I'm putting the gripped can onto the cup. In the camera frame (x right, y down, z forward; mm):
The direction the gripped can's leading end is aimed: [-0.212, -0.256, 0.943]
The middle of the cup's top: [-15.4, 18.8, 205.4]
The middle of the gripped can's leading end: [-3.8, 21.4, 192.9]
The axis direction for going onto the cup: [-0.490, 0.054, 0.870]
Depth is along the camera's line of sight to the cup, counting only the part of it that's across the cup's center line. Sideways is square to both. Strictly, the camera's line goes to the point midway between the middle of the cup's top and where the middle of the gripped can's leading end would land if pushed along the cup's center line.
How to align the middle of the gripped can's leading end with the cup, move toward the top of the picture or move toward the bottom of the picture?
up
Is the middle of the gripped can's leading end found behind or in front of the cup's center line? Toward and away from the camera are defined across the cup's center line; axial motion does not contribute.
behind
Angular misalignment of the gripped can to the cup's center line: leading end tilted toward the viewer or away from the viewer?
away
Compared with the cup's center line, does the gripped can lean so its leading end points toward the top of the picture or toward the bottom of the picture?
up
